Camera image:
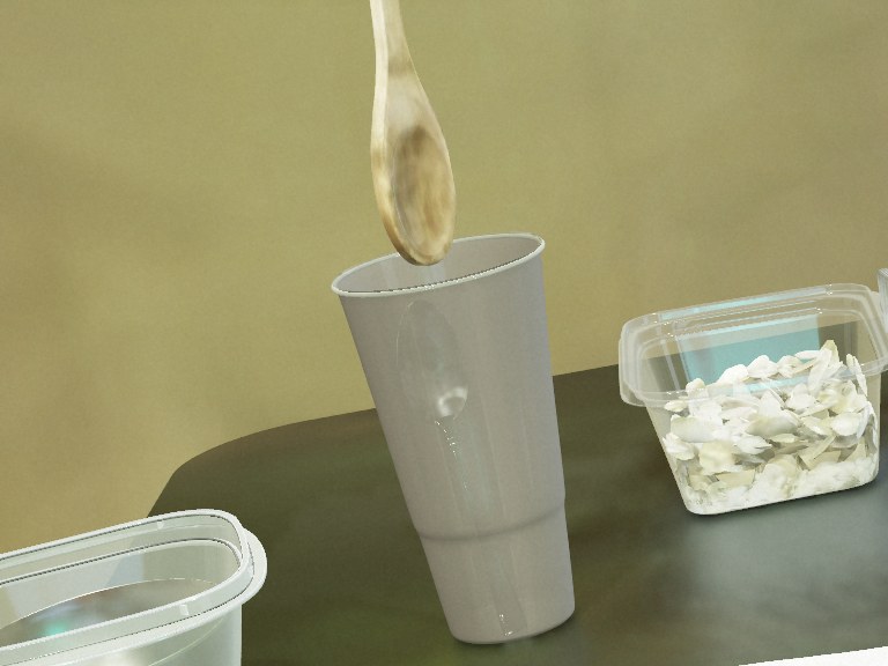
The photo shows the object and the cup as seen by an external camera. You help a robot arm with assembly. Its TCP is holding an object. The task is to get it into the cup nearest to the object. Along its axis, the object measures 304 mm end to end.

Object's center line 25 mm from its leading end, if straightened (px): (417, 210)
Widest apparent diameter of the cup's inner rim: 209 px
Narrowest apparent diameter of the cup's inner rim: 39 px
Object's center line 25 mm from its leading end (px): (421, 209)
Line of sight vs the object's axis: 80.4°
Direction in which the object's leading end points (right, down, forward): [0.14, 0.97, 0.19]

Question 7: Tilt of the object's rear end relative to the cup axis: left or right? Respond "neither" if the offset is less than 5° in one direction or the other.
neither

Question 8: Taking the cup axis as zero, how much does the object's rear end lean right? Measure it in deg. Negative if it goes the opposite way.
3.5
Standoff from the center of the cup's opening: 1 mm
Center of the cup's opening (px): (437, 261)

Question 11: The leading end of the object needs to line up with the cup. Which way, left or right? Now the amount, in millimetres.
4 mm right

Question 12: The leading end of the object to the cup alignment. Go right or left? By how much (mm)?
4 mm right

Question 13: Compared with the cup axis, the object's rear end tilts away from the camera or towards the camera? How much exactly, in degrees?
1.3° away
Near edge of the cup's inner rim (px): (441, 281)

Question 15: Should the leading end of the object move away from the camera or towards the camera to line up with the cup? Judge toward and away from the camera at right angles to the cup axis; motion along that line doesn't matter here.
Away
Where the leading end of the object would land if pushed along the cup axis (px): (429, 267)
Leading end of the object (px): (429, 264)
